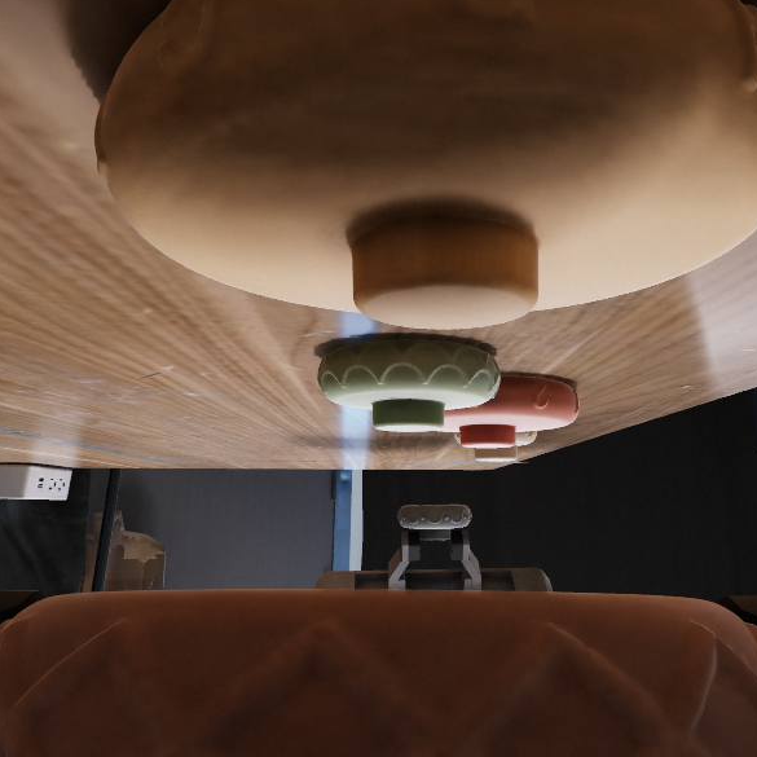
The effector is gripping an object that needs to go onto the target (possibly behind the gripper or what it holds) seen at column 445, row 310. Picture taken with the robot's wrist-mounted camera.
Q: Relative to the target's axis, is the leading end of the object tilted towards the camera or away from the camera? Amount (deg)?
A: 8° away
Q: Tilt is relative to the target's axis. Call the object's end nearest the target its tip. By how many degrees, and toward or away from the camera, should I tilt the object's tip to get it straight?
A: 8 degrees, toward the camera.
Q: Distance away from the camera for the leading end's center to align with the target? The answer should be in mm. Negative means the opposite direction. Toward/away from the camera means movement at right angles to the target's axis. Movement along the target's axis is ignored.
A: 11.3
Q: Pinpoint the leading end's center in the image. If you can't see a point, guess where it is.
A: (384, 600)
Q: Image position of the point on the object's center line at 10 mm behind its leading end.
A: (382, 708)
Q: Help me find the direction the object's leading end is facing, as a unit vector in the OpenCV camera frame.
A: [0.01, -0.89, 0.45]
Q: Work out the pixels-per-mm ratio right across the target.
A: 7.2
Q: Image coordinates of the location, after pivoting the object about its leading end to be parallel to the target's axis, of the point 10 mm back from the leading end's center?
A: (383, 706)
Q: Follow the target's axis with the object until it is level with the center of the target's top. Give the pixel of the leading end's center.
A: (389, 286)
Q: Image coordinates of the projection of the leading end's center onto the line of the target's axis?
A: (448, 588)
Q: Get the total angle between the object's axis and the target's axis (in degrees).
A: 8
